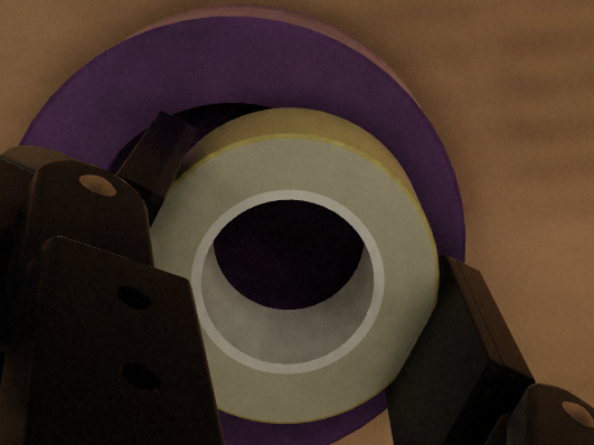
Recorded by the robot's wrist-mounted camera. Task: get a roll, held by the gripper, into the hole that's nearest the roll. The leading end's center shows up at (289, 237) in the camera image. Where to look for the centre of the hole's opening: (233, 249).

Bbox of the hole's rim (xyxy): [83, 103, 382, 389]
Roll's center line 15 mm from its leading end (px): (288, 274)
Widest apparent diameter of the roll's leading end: 268 px
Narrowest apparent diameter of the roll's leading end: 255 px
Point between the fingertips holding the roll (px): (293, 241)
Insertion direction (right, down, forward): [-0.04, -0.12, 0.99]
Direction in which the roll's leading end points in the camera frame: [-0.05, -0.13, 0.99]
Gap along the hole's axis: 1.6 mm
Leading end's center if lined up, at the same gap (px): (232, 253)
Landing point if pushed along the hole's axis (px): (289, 234)
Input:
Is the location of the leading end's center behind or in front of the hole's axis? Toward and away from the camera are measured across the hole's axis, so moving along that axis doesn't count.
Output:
In front
